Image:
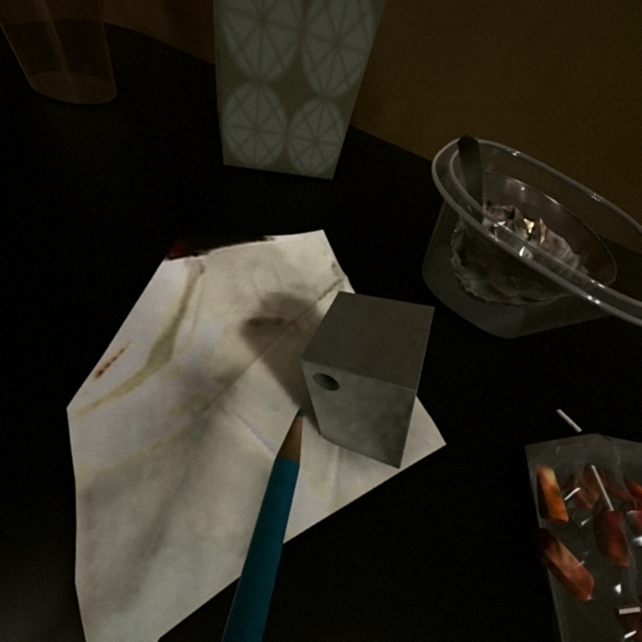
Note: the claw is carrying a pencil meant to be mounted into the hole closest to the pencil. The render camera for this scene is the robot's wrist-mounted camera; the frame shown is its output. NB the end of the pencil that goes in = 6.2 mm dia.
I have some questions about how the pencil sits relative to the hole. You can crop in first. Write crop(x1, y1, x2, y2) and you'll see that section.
crop(200, 340, 390, 530)
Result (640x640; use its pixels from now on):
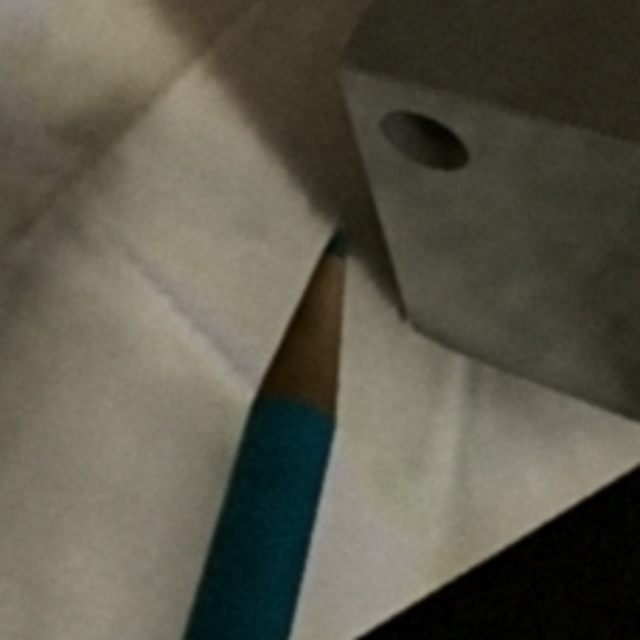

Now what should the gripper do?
Swing the pencil's back end 11° left and 11° farther from the camera, pivoting on its leading end. Move the pencil 4.0 mm right and 1.4 mm closer to the camera. Then push it straight in.
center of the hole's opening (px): (423, 141)
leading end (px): (346, 207)
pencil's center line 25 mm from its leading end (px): (275, 486)
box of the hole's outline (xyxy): [379, 110, 469, 171]

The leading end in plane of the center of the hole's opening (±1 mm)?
no
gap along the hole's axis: 9.3 mm
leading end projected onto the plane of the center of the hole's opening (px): (385, 129)
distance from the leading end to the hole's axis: 4.2 mm
